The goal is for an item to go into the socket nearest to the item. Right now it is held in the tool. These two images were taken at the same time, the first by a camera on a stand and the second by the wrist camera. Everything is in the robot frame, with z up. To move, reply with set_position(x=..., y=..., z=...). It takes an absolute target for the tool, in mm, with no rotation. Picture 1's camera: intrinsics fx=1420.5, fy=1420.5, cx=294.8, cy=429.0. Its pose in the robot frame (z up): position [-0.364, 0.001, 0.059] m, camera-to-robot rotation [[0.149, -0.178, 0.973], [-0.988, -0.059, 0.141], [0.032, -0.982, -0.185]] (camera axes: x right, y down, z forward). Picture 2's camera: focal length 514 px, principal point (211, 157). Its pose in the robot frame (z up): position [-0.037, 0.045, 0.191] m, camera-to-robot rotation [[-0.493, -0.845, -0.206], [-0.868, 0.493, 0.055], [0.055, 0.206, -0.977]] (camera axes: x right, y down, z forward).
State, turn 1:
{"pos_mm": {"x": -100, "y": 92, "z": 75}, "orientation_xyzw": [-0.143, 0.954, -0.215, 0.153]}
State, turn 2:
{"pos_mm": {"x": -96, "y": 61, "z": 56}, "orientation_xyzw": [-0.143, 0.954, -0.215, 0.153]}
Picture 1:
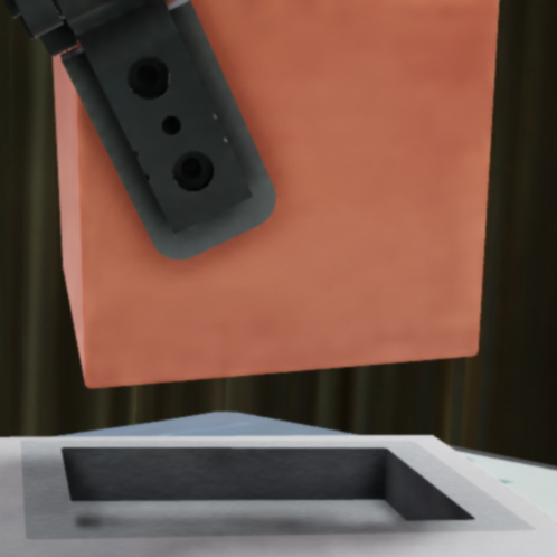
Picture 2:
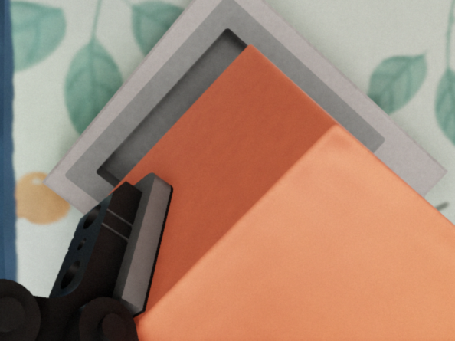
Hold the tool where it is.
set_position(x=-96, y=61, z=56)
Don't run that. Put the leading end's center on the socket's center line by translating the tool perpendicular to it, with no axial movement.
set_position(x=-92, y=62, z=56)
